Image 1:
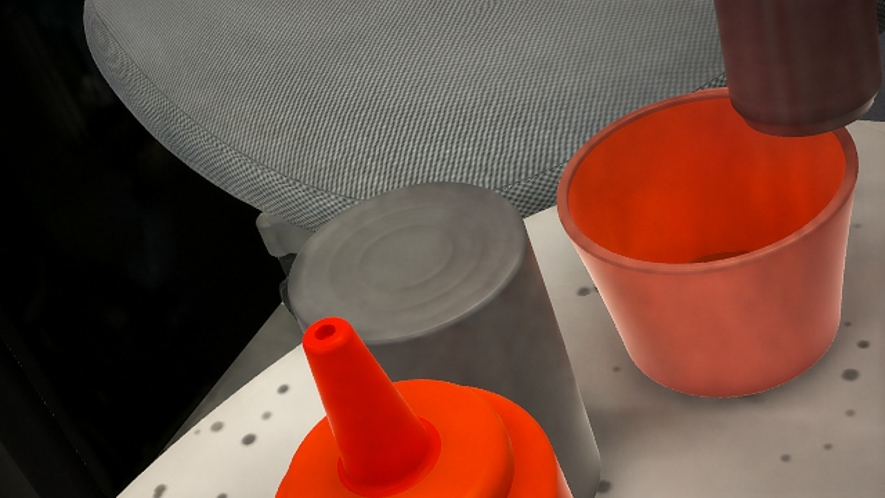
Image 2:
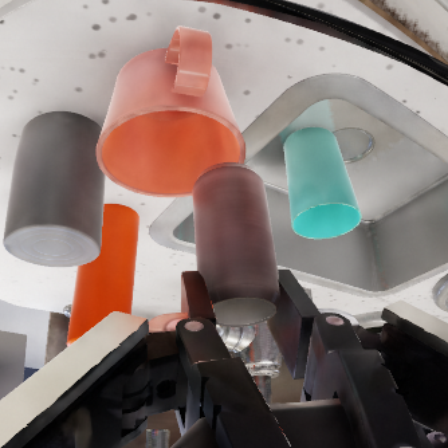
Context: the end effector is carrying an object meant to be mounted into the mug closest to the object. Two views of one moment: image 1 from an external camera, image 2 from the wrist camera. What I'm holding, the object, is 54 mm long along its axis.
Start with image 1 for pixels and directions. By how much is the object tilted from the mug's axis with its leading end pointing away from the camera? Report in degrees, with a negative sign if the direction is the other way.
-5
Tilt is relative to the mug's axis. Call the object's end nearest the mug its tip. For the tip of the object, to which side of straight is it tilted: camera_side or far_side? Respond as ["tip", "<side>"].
["tip", "camera_side"]
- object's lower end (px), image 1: [807, 104]
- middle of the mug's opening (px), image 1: [702, 172]
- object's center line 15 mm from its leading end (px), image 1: [797, 32]
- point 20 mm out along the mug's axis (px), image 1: [685, 86]
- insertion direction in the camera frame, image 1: [0.27, 0.76, 0.59]
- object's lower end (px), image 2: [227, 182]
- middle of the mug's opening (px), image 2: [171, 157]
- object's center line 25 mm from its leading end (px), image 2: [233, 237]
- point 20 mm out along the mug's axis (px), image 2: [172, 201]
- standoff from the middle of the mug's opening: 11.1 mm
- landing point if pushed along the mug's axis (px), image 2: [225, 159]
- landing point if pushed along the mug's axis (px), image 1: [813, 152]
